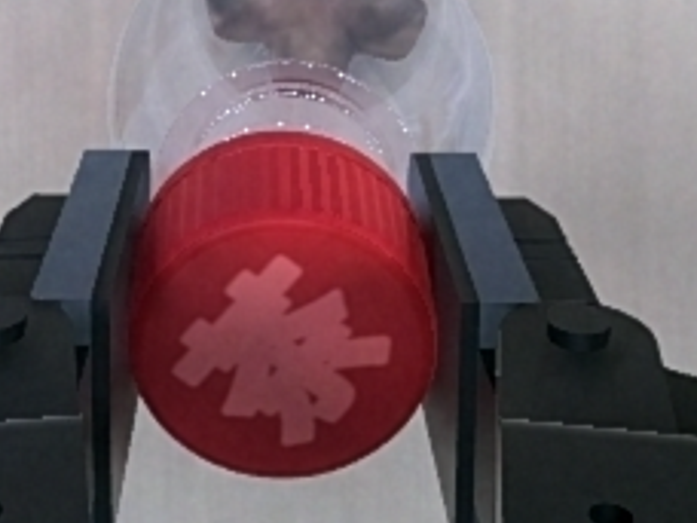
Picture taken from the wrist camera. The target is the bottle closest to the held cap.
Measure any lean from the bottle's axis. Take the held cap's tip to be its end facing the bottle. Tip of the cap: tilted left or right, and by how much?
Left by 5°

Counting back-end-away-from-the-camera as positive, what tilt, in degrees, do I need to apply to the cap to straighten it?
-13 degrees

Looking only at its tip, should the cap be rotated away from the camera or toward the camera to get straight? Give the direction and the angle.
Away from the camera, 13°

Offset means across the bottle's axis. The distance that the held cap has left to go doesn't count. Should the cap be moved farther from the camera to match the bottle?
Yes

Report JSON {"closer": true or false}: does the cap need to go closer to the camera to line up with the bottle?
{"closer": false}
